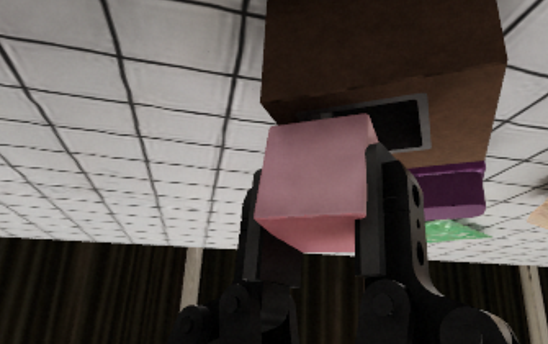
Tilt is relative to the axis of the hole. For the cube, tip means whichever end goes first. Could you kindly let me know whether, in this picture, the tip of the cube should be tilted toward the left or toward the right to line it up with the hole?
The tip should be tilted toward the left.
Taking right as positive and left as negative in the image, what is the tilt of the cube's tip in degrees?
4°
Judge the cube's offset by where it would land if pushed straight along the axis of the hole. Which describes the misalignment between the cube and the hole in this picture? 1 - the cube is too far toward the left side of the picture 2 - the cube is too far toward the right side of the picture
1
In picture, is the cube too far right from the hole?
No
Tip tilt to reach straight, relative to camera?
7° toward the camera.
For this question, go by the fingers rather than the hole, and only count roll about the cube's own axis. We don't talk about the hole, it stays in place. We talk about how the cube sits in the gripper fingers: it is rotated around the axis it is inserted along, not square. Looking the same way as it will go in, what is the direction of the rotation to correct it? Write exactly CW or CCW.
CCW
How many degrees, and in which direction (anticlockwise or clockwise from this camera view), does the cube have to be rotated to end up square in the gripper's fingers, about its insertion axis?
11°, anticlockwise
